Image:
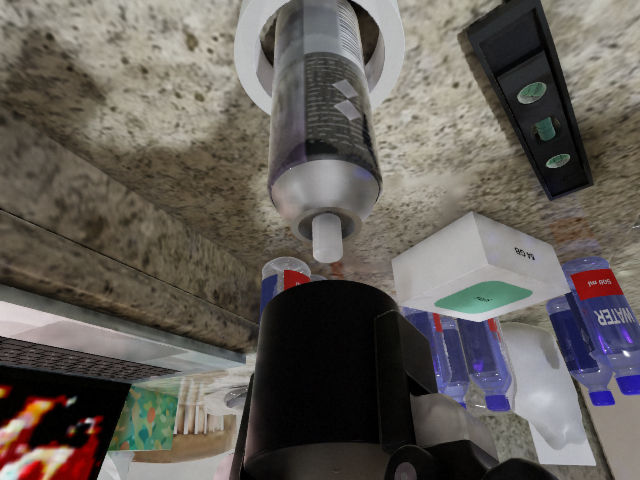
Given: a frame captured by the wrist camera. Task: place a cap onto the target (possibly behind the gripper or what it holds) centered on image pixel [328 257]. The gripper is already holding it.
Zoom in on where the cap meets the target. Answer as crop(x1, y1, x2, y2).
crop(210, 210, 480, 480)
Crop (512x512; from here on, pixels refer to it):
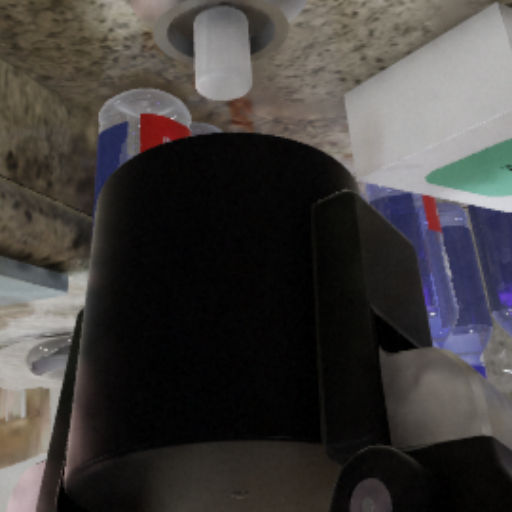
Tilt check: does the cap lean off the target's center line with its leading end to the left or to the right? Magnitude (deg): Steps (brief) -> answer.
Leading end at x=228, y=213
30 mm back along its center line: x=235, y=372
If it were straight, that would be at x=237, y=383
The difference has a component of 0.9 px to the left
At about 5.94 px/mm, that's 0.9 / 5.94 = 0.2 mm
Its rear end leans asin(0.2 / 30) = 0° that way
Final answer: 0°
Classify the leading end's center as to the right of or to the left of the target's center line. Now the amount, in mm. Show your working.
Leading end at x=228, y=213, target at x=224, y=90
Gap along the axis ≈ 25.5 mm
Pushed straight on, it lands at x=223, y=97
Its miss has a component of 1.1 px to the left
Scale that way ≈ 4.71 px/mm
Offset = 1.1 / 4.71 = 0.2 mm
Final answer: left, 0.2 mm
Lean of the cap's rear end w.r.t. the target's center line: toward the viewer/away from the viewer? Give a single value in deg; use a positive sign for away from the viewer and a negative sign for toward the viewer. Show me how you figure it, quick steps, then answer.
If it were straight, the cap would be seen about 73° from end-on
It's seen about 58° from end-on
Its rear end leans 73 - 58 = 15° toward the viewer, so its leading end points away from the viewer
Final answer: -15
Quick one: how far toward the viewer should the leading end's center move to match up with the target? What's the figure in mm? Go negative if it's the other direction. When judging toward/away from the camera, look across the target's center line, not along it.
3.4
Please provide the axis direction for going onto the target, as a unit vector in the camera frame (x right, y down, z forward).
[-0.03, -0.86, 0.51]
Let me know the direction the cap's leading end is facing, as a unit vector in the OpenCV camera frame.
[-0.01, -0.70, 0.71]
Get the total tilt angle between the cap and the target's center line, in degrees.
15°
